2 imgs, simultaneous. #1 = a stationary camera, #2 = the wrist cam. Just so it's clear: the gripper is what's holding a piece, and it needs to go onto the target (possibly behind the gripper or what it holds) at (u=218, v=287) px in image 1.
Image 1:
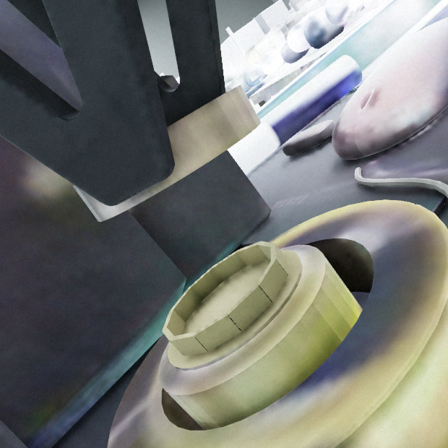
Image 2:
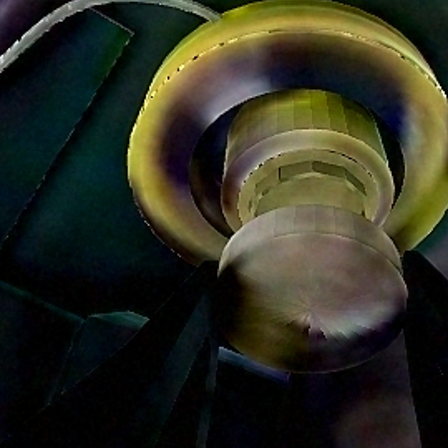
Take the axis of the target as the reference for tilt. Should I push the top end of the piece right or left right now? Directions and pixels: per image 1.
Left
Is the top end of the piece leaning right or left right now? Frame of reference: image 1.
Right
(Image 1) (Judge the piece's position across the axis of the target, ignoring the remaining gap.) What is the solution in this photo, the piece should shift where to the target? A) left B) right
A
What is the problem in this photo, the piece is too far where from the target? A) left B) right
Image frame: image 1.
B
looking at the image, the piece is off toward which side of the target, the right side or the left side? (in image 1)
the right side
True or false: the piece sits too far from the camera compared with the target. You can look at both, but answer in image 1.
False
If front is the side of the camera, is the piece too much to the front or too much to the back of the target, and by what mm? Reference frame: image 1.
Too much to the front, 4.2 mm.
